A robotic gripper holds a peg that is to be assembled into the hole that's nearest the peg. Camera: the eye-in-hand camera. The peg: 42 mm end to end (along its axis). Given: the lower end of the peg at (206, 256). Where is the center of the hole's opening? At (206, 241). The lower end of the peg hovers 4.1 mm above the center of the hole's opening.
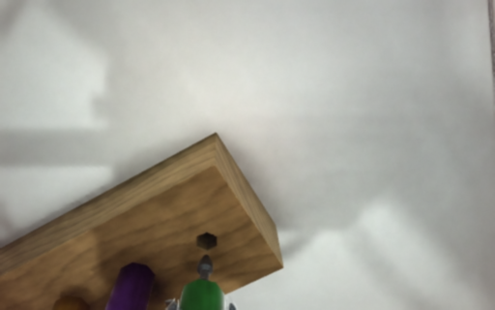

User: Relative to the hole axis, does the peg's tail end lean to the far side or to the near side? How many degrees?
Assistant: 0°
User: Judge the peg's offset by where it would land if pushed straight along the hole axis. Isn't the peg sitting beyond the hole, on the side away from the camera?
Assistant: Yes
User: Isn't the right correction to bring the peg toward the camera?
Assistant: Yes
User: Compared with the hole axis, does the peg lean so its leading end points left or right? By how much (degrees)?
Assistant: Right, 1°
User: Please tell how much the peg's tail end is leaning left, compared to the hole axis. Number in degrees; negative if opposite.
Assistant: 1
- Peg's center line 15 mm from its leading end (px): (202, 292)
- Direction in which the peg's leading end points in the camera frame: [-0.03, -0.43, 0.90]
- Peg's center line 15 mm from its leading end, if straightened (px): (204, 292)
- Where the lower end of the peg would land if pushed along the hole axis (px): (206, 247)
